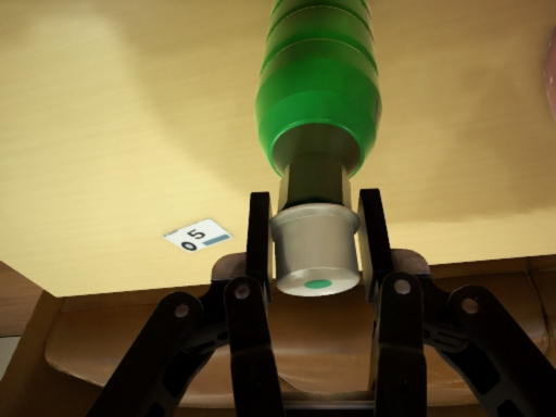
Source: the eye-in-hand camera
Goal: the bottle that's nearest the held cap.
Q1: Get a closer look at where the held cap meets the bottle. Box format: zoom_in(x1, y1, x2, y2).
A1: zoom_in(250, 130, 400, 280)
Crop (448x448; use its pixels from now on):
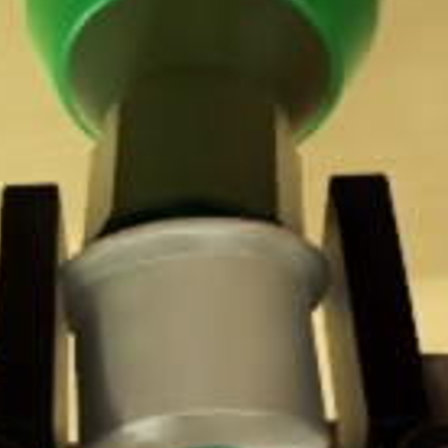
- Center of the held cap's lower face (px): [188, 284]
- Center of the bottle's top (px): [191, 265]
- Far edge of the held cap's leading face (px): [184, 341]
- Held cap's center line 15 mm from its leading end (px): [198, 393]
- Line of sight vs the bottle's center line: 52.9°
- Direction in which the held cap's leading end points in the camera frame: [-0.05, -0.88, 0.48]
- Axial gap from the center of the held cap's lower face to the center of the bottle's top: 4.6 mm
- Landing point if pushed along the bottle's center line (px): [188, 255]
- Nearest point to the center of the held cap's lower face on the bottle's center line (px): [191, 294]
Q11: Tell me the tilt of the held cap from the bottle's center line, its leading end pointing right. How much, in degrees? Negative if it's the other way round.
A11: -6.3
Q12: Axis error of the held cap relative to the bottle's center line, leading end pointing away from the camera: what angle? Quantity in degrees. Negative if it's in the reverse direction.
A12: -10.2
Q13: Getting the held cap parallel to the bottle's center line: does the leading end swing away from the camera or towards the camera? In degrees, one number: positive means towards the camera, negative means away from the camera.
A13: -10.2
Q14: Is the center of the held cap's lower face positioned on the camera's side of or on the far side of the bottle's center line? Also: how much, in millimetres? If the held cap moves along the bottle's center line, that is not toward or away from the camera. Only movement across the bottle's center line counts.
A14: 2.1 mm to the camera's side
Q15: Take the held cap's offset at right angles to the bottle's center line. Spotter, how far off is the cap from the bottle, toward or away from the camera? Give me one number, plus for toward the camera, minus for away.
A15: +2.1 mm
